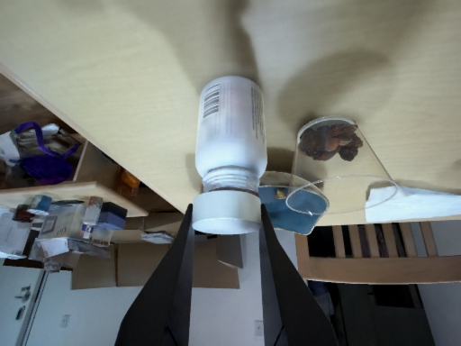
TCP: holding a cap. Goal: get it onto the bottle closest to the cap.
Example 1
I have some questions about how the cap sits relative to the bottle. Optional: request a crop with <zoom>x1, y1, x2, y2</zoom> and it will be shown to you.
<zoom>170, 150, 290, 270</zoom>
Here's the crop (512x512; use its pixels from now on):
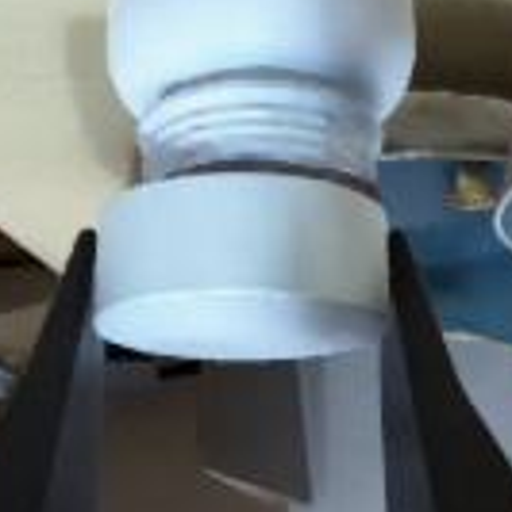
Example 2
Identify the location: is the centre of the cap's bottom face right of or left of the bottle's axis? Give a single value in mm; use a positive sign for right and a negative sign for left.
-2.9
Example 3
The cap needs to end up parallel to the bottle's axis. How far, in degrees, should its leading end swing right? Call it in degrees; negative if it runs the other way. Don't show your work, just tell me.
0
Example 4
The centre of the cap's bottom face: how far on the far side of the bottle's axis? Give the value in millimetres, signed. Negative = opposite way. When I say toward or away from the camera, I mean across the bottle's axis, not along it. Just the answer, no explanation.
1.7
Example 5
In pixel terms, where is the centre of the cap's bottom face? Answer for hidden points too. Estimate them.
(242, 222)
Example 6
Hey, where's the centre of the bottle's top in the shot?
(261, 210)
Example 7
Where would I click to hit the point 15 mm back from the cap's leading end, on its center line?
(241, 318)
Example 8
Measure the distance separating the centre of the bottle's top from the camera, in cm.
16.4 cm
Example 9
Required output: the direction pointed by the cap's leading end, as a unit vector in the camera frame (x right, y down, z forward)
[0.00, -0.91, 0.42]
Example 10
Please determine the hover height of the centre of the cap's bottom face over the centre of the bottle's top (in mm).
1.4 mm
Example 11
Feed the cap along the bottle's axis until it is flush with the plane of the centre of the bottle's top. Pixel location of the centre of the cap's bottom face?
(242, 214)
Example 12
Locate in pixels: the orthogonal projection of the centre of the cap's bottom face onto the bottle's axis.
(261, 219)
